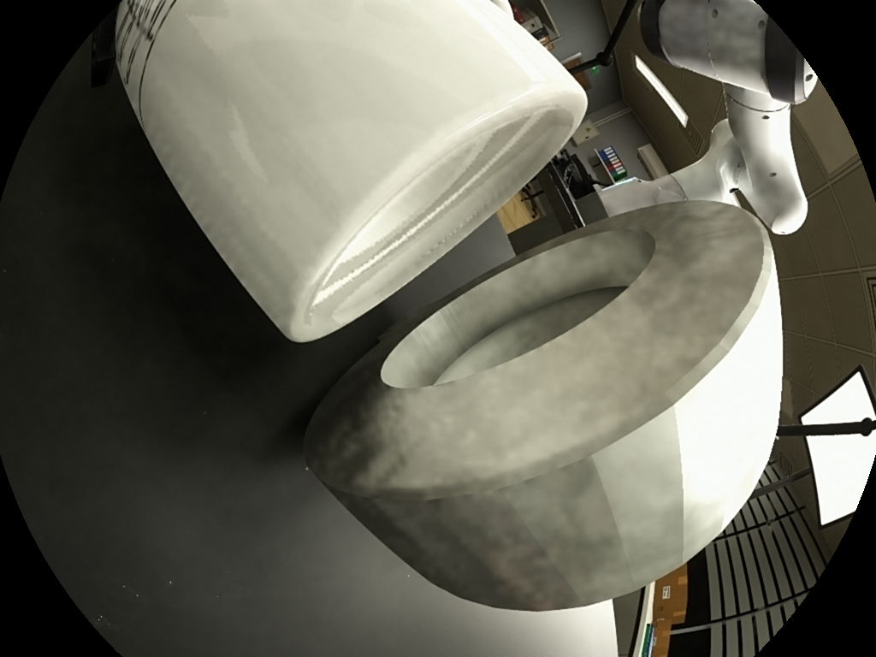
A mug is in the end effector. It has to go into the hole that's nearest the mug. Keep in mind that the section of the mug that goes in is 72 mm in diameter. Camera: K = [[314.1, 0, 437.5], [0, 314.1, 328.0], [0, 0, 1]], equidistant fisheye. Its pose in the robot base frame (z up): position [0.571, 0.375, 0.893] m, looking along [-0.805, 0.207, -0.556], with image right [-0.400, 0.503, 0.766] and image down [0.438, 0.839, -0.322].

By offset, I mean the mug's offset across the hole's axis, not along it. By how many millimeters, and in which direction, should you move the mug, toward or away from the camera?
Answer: 20 mm away from the camera

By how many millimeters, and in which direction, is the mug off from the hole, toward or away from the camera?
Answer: 20 mm toward the camera

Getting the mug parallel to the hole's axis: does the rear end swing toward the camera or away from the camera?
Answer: Toward

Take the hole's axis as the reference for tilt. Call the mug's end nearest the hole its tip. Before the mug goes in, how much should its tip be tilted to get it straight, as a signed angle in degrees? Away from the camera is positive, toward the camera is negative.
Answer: +6.3°

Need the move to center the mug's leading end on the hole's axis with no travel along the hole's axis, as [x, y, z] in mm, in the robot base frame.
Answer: [-20.0, 0.0, -2.6]

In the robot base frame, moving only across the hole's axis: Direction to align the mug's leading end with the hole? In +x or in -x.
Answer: -x

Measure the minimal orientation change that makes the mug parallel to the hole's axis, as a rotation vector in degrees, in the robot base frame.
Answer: [-12, 0, 2]

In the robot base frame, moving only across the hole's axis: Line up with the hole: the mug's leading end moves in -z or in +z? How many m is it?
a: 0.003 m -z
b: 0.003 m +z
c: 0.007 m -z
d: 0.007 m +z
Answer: a

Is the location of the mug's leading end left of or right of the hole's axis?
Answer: Left

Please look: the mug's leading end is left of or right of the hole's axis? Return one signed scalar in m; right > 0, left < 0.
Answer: -0.005

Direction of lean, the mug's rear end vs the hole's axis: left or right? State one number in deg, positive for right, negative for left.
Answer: -9.9

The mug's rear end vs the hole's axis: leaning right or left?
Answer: Left
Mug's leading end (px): (446, 228)
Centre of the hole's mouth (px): (509, 293)
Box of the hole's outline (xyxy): [381, 229, 655, 387]
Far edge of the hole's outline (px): (496, 274)
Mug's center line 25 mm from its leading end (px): (368, 141)
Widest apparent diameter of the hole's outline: 305 px
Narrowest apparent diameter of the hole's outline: 83 px
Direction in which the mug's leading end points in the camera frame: [0.63, 0.77, 0.06]
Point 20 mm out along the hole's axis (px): (471, 224)
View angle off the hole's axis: 77.2°
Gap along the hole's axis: 0.021 m
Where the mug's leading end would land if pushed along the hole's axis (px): (500, 323)
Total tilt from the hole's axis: 11.7°
